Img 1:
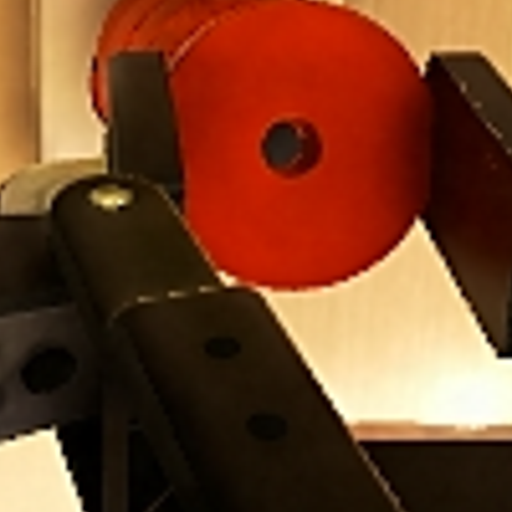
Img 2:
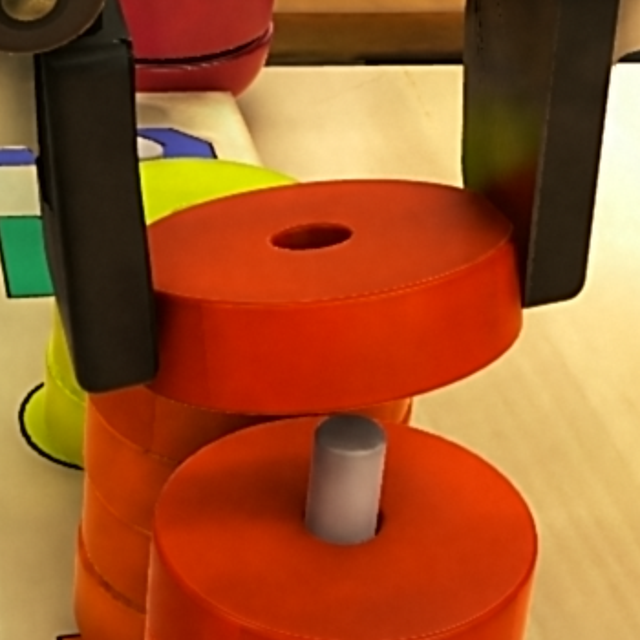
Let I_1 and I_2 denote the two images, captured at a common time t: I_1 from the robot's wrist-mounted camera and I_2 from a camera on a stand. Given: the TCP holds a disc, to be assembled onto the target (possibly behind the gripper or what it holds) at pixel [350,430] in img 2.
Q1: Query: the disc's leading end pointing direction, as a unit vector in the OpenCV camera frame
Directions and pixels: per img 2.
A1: [0.05, 0.98, 0.21]
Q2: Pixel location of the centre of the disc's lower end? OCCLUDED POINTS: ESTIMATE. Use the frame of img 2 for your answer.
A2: (326, 338)
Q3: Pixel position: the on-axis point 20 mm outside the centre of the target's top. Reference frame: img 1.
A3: (326, 192)
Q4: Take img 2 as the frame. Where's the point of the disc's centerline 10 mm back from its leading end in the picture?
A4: (318, 236)
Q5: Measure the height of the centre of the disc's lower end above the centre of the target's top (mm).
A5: 8.2 mm
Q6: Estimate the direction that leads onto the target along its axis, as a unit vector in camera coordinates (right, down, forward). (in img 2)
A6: [-0.14, 0.92, 0.36]
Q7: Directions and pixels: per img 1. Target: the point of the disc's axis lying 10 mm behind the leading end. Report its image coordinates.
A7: (296, 146)
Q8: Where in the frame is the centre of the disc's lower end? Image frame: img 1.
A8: (281, 140)
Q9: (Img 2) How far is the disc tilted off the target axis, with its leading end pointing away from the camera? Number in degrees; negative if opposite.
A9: -10
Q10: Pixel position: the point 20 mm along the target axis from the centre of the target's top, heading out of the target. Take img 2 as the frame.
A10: (372, 243)
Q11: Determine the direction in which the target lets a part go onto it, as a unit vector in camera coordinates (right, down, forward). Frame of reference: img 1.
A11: [-0.19, -0.31, 0.93]
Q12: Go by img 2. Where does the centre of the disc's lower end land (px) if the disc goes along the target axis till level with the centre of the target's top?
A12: (318, 413)
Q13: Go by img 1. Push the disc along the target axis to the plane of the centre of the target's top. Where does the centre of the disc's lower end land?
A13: (264, 123)
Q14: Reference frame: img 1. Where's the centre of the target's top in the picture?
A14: (279, 145)
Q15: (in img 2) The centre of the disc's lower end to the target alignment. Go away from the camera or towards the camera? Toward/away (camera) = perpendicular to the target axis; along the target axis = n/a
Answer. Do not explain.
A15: Towards
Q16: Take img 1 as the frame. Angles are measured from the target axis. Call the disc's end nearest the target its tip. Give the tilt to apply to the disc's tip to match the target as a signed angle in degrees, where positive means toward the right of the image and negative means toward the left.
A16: -7°
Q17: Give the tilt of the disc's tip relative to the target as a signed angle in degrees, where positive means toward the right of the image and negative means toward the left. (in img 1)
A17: +7°
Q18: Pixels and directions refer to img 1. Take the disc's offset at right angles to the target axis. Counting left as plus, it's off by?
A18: 2.3 mm
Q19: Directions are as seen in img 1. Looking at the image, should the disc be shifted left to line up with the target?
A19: No
